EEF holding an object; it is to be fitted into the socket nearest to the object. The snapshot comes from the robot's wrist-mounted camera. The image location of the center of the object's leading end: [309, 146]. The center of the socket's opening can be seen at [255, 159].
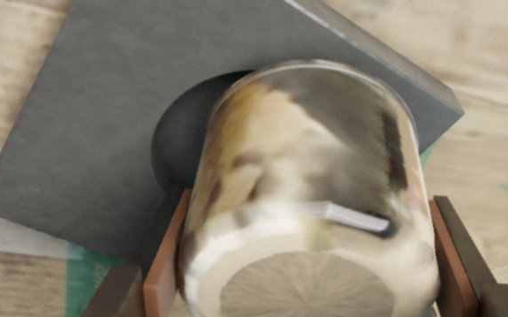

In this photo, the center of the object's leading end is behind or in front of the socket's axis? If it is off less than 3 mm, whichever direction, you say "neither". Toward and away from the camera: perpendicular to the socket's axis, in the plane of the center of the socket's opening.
In front

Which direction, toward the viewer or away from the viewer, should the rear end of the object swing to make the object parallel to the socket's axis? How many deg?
Toward, 1°

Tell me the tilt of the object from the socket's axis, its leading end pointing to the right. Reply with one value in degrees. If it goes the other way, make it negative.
7

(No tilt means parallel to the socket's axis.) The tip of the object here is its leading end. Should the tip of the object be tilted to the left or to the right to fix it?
The tip should be tilted to the left.

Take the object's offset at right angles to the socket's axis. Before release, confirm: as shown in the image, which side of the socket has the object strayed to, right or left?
Right

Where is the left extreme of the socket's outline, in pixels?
[153, 172]

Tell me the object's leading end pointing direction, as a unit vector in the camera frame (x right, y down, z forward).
[0.06, -0.69, 0.73]

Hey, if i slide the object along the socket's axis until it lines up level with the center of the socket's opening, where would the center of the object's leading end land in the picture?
[305, 126]
